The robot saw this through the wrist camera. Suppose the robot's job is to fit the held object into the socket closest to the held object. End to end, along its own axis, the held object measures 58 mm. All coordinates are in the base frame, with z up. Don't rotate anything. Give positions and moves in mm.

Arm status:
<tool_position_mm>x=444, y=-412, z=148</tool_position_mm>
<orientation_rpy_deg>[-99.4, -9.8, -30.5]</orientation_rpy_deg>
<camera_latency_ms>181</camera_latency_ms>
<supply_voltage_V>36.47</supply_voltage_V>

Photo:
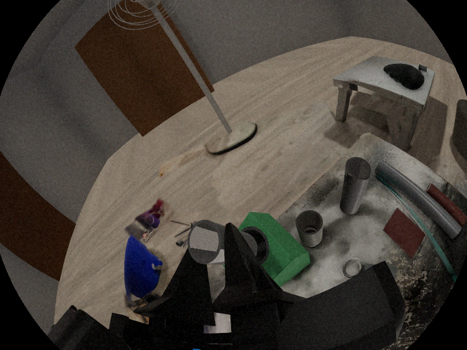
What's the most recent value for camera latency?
181 ms
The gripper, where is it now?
x=444, y=-412, z=148
